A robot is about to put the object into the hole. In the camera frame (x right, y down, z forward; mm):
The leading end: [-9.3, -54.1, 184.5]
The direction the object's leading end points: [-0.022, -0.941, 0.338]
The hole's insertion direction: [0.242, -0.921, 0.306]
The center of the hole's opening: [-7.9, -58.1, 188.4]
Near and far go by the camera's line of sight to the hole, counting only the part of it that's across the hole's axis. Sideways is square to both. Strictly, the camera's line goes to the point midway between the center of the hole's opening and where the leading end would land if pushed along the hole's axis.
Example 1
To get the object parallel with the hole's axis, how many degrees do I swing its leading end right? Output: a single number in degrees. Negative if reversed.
+15
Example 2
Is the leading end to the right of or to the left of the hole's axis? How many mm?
left, 0.7 mm
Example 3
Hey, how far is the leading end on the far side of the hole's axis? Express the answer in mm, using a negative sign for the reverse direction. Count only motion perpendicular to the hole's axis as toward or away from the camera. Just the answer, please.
-2.3
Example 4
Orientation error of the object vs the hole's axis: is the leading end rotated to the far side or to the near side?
far side
